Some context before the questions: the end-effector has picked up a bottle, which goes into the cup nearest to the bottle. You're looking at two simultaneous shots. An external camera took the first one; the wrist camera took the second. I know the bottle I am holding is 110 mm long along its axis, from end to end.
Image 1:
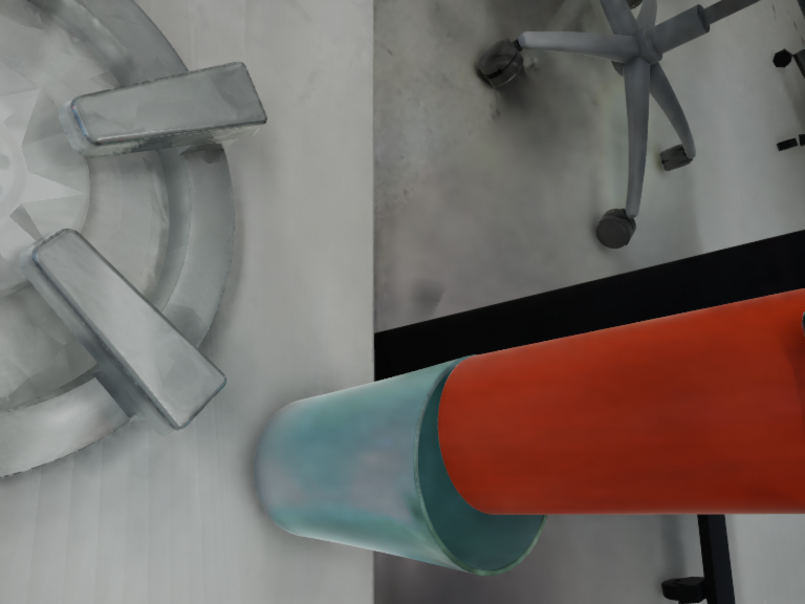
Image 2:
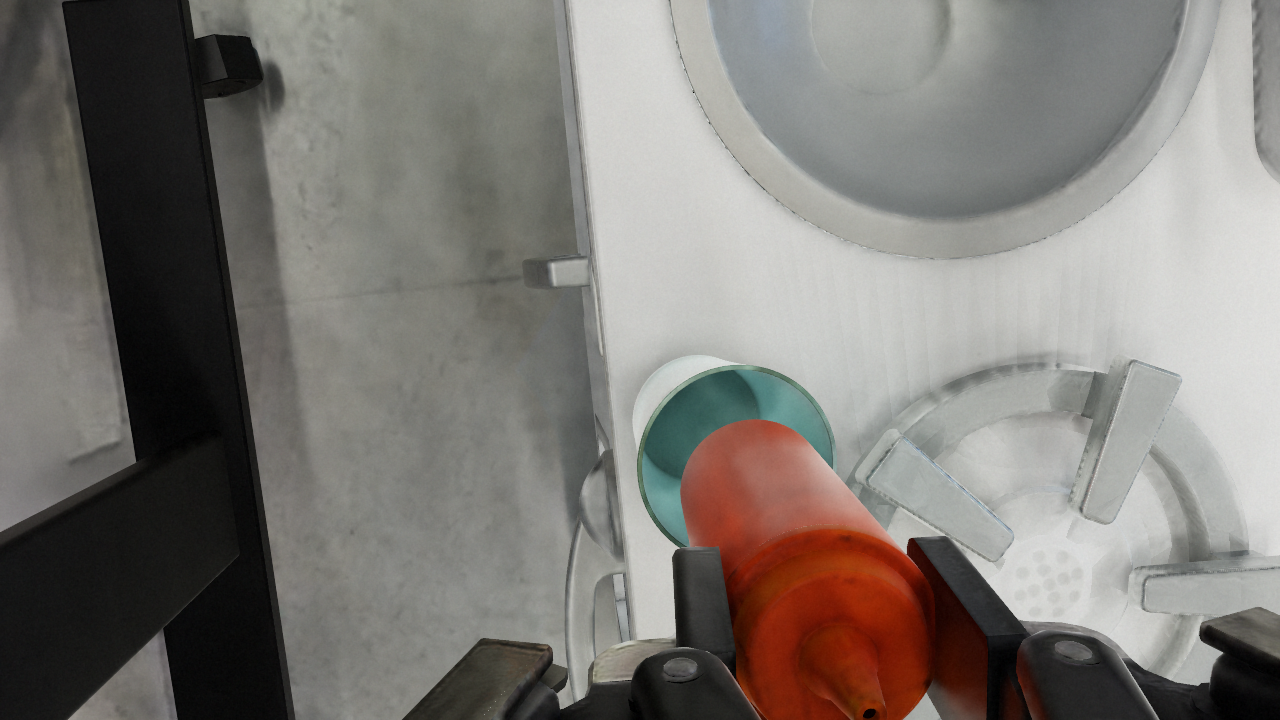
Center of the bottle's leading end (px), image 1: (485, 433)
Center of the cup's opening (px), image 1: (491, 460)
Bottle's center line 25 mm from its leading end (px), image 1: (589, 422)
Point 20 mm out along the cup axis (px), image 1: (568, 458)
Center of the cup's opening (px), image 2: (738, 465)
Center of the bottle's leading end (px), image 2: (753, 490)
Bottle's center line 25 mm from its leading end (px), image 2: (769, 522)
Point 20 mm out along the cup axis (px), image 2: (755, 485)
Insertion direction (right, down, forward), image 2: [-0.09, -0.11, 0.99]
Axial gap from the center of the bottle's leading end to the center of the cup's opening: 1.2 mm
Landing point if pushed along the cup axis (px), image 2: (752, 489)
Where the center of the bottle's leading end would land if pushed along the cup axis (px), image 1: (481, 433)
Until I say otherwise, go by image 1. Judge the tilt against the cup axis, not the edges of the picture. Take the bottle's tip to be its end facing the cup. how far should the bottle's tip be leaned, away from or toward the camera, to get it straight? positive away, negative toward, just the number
+4°
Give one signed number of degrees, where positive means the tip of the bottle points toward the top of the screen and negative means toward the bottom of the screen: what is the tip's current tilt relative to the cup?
-2
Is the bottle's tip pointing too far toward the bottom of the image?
Yes
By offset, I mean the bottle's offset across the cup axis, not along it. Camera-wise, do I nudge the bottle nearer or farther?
farther
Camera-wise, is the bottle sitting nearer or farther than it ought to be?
nearer
